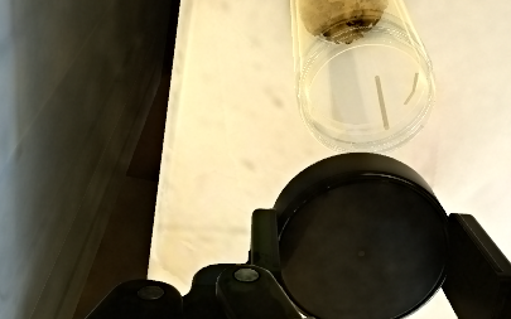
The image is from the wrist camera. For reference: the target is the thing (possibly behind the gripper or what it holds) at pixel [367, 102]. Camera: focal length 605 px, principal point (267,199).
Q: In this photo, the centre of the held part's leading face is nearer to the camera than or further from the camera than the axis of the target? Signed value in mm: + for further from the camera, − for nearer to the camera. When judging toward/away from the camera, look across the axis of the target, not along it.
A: 16.5
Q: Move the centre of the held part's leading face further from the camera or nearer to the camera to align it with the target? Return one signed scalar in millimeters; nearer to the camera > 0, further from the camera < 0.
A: 16.5
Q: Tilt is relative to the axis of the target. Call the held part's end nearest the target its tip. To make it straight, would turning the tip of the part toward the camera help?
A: Yes
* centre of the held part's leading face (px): (354,231)
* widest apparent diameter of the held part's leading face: 174 px
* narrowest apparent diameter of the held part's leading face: 149 px
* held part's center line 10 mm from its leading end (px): (359,249)
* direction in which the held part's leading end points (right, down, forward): [-0.01, -0.43, 0.90]
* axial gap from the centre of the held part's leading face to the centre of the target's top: 43.9 mm
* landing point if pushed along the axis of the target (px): (343,150)
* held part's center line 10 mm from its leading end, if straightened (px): (357,255)
